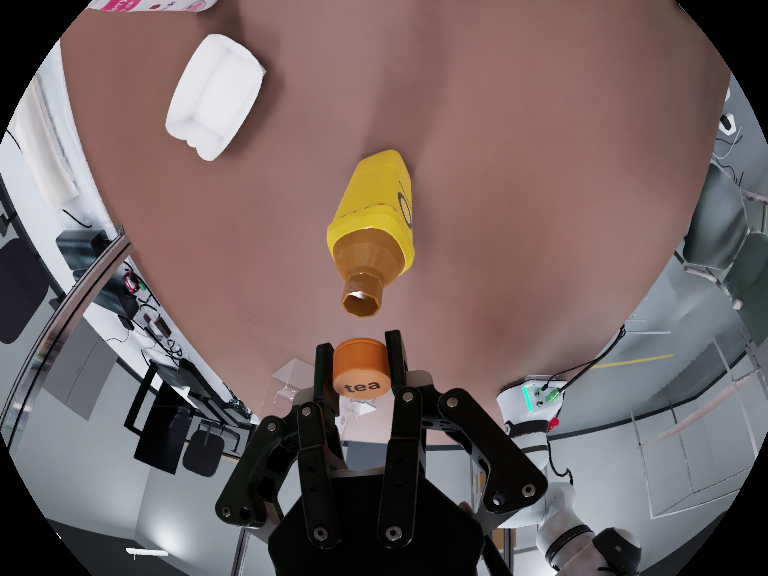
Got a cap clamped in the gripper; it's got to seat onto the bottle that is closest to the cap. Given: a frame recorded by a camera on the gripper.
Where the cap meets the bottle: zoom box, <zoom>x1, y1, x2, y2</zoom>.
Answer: <zoom>300, 250, 440, 390</zoom>
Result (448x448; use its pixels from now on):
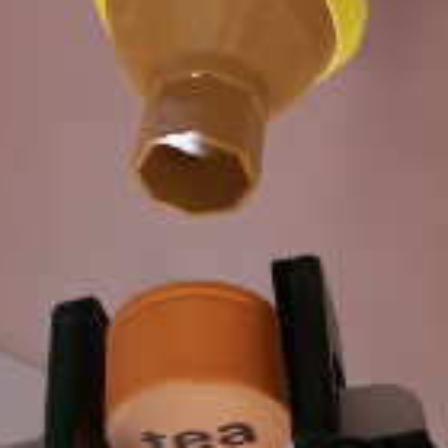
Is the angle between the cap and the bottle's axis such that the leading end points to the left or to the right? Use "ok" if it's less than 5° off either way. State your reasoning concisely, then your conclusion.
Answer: Leading end at (196, 334)
20 mm back along its center line: (199, 431)
If it were straight, that would be at (182, 437)
The difference has a component of 15.7 px to the right
At about 6.21 px/mm, that's 15.7 / 6.21 = 2.5 mm
Its rear end leans asin(2.5 / 20) = 7° that way, so its leading end points to the left
Final answer: left
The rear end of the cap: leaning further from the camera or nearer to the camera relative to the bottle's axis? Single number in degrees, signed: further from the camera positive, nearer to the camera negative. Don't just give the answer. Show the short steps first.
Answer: If it were straight, the cap would be seen about 59° from end-on
It's seen about 52° from end-on
Its rear end leans 59 - 52 = 7° nearer to the camera, so its leading end points further from the camera
Final answer: -7
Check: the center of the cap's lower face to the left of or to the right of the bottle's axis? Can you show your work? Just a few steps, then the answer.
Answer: Leading end at (196, 334), bottle at (194, 177)
Gap along the axis ≈ 35.7 mm
Pushed straight on, it lands at (217, 182)
Its miss has a component of 23.7 px to the right
Scale that way ≈ 5.02 px/mm
Offset = 23.7 / 5.02 = 4.7 mm
Final answer: right
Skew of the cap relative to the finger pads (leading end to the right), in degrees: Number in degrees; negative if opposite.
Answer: 0
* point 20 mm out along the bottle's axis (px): (181, 257)
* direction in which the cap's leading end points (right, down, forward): [-0.08, -0.63, 0.77]
